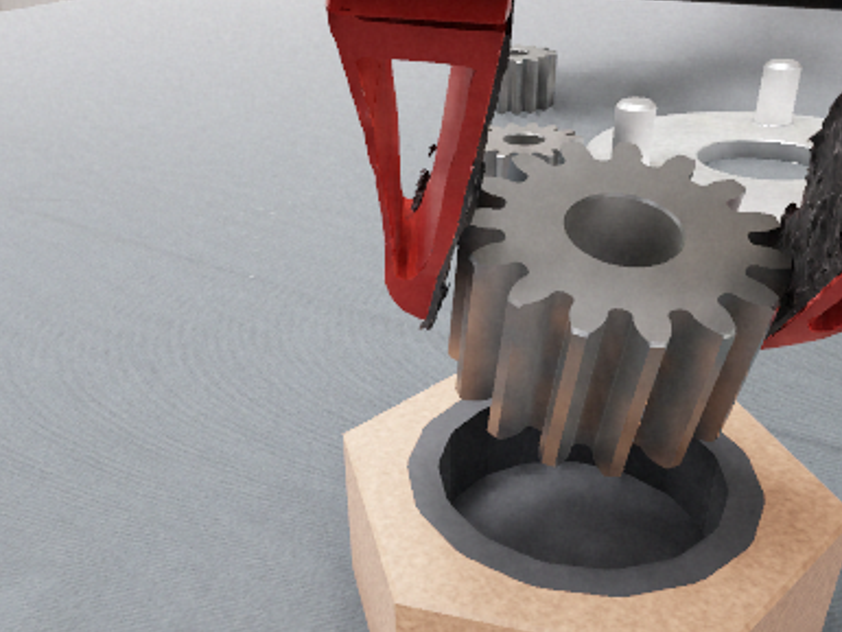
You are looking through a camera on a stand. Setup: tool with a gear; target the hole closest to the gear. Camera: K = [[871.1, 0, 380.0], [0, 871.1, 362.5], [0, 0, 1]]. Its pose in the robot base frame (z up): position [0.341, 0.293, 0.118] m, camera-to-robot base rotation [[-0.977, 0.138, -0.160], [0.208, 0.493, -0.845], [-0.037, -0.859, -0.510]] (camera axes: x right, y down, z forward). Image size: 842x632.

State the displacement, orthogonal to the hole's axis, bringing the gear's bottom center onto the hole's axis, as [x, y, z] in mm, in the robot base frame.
[1.0, 2.6, 0.0]
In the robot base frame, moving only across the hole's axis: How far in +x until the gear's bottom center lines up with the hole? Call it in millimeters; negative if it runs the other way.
1.0
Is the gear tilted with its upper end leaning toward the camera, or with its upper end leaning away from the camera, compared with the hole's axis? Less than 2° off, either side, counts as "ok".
toward
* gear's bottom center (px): (588, 364)
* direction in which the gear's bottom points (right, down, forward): [-0.01, 0.69, 0.73]
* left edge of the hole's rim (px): (440, 452)
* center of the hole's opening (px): (579, 469)
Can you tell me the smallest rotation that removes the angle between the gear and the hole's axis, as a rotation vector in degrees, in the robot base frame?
[16, -1, 0]
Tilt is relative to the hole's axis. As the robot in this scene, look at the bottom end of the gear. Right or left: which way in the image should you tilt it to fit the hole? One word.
right
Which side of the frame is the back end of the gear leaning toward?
Right
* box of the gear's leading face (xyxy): [448, 273, 733, 478]
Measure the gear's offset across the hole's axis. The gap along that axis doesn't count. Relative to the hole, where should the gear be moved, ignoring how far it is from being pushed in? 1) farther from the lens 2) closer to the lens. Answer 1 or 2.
2
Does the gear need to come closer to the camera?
Yes.
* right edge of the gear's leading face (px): (733, 389)
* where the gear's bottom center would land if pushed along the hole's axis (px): (578, 458)
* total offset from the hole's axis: 2.8 mm
